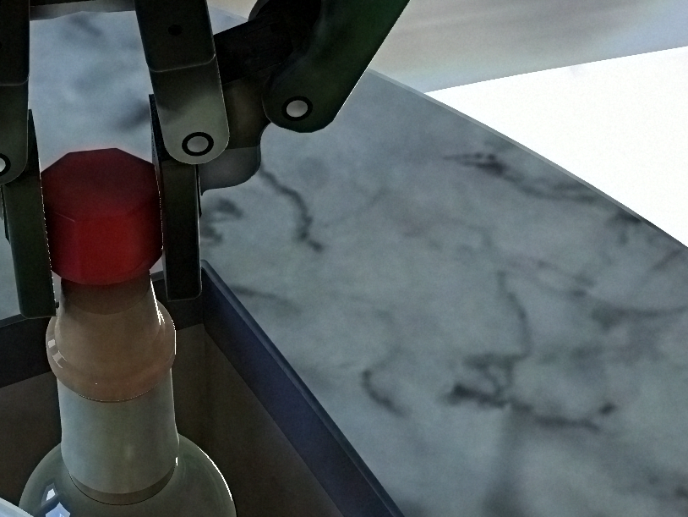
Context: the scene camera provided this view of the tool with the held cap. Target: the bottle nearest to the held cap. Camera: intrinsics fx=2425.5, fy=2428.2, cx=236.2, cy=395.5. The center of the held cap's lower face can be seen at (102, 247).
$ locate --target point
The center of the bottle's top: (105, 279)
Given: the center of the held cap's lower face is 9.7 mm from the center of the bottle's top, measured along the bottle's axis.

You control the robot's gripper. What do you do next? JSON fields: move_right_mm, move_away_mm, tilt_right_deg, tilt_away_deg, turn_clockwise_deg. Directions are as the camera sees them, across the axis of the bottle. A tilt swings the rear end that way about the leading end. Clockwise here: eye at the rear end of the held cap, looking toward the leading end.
{"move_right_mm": 0.1, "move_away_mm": 0.0, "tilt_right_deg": 1, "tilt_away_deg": -13, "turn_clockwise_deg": 0}
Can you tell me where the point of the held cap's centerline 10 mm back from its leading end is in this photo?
(98, 205)
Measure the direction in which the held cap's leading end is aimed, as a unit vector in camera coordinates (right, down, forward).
[0.04, 0.76, 0.65]
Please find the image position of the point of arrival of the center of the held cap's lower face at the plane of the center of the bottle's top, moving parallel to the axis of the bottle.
(105, 279)
